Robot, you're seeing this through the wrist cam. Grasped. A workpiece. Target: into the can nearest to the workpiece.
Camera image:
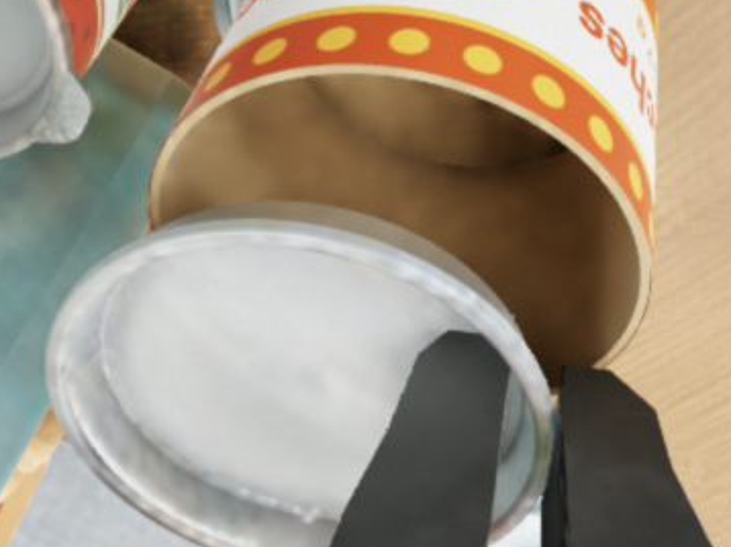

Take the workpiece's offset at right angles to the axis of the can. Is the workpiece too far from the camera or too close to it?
Too far from the camera, by 19.5 mm.
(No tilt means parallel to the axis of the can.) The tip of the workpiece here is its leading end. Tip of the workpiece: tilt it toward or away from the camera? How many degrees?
Toward, 7°
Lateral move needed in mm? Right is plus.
6.1 mm
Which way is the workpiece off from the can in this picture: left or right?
left
